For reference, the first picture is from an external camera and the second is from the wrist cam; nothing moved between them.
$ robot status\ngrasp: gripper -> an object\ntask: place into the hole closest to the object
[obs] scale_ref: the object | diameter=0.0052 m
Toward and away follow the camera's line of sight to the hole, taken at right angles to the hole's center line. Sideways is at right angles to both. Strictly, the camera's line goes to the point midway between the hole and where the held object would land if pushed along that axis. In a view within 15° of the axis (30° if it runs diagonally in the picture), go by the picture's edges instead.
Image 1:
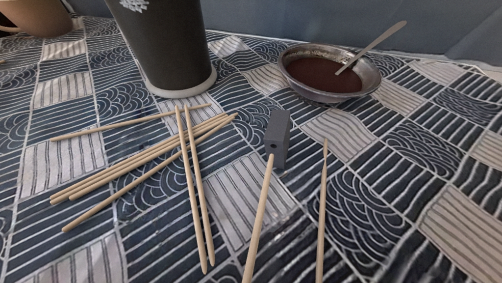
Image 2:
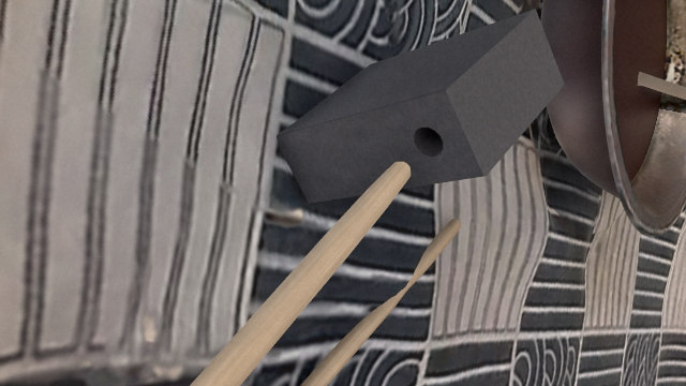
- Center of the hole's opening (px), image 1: (273, 146)
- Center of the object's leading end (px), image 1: (272, 154)
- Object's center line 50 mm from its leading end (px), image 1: (260, 211)
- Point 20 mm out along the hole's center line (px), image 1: (268, 164)
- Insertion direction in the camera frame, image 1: [0.29, -0.77, 0.56]
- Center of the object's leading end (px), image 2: (403, 167)
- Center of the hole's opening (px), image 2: (428, 142)
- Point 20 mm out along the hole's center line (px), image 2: (373, 195)
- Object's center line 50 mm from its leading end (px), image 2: (239, 358)
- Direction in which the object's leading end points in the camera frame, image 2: [0.52, -0.56, 0.64]
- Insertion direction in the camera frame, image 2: [0.57, -0.52, 0.64]
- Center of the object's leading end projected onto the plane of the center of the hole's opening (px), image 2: (427, 144)
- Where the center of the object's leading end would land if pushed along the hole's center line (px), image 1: (274, 146)

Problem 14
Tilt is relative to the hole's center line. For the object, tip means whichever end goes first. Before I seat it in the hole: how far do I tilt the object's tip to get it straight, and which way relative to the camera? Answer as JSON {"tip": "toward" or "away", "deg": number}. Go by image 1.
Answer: {"tip": "toward", "deg": 2.2}

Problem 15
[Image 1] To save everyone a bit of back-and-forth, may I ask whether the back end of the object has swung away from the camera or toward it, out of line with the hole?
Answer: Toward

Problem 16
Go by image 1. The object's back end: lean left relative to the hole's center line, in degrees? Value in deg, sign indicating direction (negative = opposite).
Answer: -2.6

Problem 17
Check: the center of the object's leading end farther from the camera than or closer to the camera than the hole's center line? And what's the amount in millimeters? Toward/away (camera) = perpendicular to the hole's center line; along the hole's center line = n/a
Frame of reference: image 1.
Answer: Farther, 0.2 mm
